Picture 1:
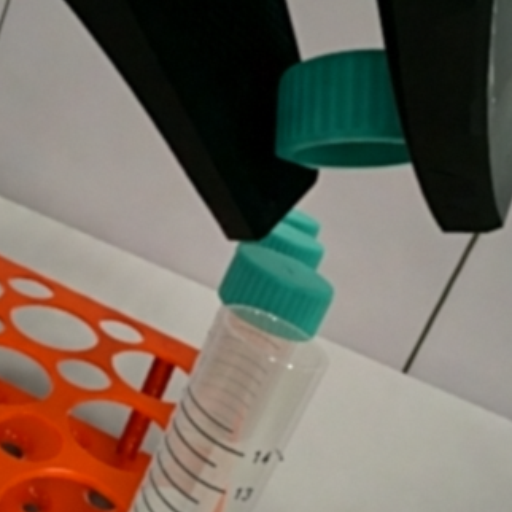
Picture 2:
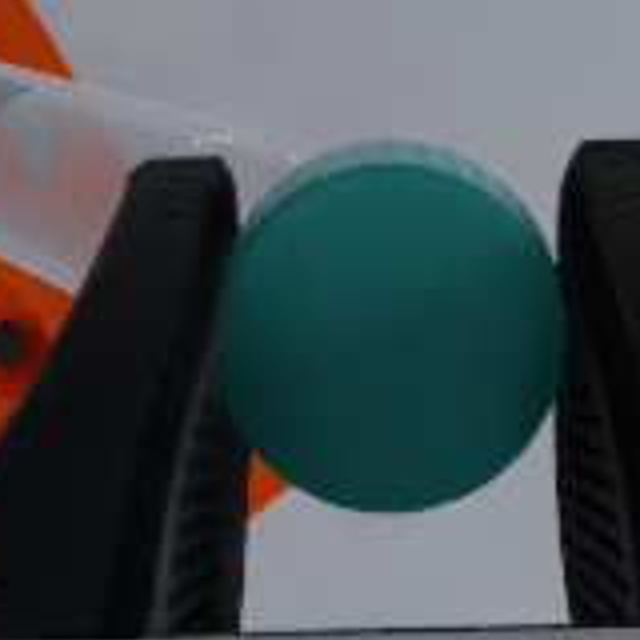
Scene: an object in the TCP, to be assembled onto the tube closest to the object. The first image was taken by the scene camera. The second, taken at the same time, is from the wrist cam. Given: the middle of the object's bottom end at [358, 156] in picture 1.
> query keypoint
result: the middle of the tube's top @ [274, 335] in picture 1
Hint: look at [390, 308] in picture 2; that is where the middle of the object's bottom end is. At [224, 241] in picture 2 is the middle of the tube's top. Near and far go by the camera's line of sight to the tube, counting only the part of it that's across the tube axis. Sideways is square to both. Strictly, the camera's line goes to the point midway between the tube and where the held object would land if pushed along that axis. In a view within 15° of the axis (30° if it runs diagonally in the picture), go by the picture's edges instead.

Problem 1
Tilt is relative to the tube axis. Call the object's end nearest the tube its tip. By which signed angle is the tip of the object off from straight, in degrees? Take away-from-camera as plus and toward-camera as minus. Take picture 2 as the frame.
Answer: +25°

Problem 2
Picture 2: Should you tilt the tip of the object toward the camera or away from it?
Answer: toward
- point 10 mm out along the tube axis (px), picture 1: [303, 273]
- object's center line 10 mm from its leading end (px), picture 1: [360, 81]
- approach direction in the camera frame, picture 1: [-0.37, 0.90, 0.24]
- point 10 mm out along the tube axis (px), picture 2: [280, 263]
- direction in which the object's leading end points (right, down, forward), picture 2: [-0.02, -0.03, 1.00]
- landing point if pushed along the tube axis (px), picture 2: [223, 240]
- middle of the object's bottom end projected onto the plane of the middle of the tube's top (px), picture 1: [273, 335]

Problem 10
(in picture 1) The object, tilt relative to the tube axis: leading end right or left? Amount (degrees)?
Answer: right, 23°

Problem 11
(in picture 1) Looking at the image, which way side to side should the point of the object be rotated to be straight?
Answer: Left
